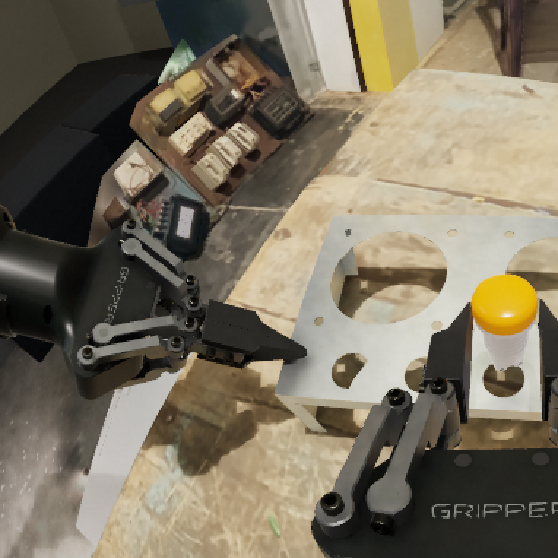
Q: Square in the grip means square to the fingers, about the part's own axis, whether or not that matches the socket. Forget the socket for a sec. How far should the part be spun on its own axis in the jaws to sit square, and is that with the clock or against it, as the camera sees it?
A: 20 degrees with the clock

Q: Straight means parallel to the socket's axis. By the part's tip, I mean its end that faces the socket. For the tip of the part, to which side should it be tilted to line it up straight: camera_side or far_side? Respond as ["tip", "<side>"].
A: ["tip", "far_side"]

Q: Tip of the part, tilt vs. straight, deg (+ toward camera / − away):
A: 2°

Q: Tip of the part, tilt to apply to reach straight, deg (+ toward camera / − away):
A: -2°

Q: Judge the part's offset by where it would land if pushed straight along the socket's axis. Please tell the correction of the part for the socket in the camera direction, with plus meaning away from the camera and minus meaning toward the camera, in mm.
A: -2.0 mm

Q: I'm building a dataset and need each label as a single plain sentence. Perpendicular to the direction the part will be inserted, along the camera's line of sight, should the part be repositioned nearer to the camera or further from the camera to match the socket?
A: It should be repositioned nearer to the camera.

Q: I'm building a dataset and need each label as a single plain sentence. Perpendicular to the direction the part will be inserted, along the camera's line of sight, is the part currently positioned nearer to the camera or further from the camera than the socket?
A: It is positioned further from the camera.

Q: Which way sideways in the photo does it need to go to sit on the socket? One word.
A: left

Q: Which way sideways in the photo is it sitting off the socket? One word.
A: right
